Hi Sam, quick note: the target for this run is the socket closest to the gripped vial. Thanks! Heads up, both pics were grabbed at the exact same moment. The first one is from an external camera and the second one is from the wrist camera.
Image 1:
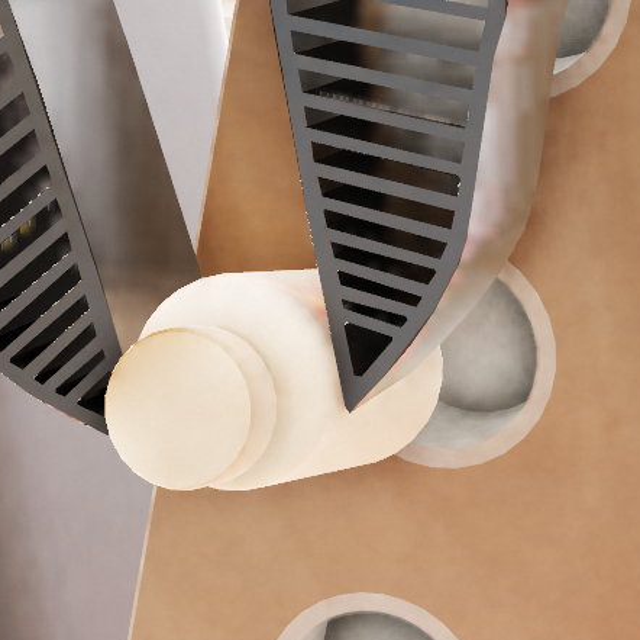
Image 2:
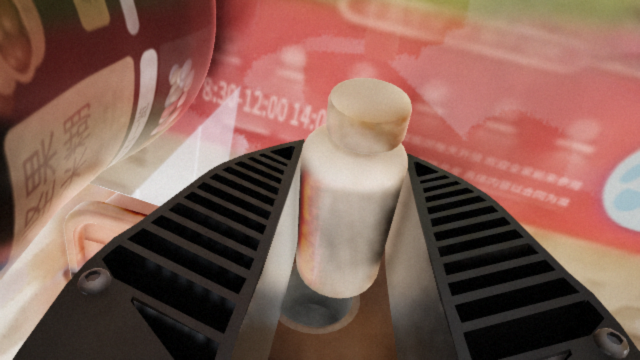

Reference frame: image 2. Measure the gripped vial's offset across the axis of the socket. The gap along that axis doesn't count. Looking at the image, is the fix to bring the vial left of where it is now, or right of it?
The fix is to bring it left.
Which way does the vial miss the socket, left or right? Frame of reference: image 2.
right
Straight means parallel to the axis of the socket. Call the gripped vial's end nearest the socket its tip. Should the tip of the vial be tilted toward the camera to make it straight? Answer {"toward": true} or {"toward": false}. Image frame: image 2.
{"toward": true}
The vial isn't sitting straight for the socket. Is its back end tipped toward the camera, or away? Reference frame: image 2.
Toward
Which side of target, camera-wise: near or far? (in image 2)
Near.
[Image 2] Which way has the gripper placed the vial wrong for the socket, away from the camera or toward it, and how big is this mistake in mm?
Toward the camera, 2.9 mm.
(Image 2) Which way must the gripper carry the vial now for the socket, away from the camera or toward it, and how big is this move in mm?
Away from the camera, 2.9 mm.
